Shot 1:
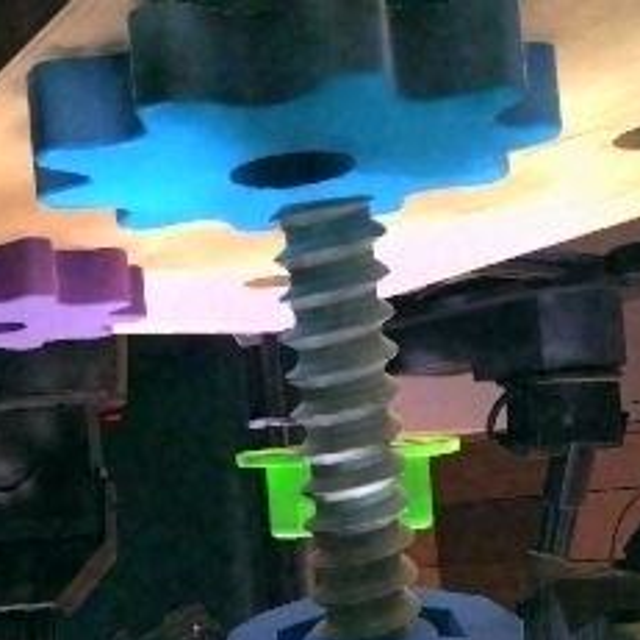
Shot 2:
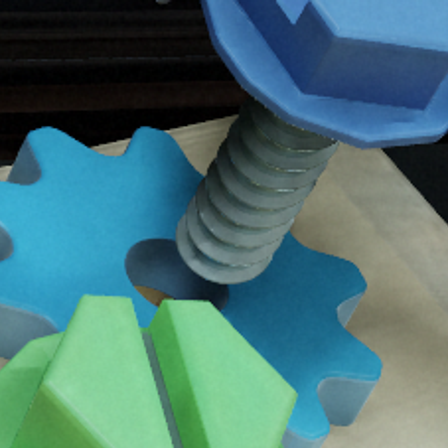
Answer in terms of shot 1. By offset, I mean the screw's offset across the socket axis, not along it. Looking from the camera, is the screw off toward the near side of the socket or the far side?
Near side
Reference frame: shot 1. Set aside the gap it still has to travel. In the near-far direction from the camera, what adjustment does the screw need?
Move it farther from the camera.
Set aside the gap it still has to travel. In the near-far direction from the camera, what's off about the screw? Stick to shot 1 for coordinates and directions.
It's too near the camera.
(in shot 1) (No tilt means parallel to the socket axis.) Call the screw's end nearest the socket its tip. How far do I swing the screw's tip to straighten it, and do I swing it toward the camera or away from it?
14.3°, away from the camera
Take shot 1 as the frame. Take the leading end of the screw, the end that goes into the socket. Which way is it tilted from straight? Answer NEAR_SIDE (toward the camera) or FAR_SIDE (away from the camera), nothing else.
NEAR_SIDE
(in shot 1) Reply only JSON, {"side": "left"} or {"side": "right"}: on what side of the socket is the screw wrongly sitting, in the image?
{"side": "right"}
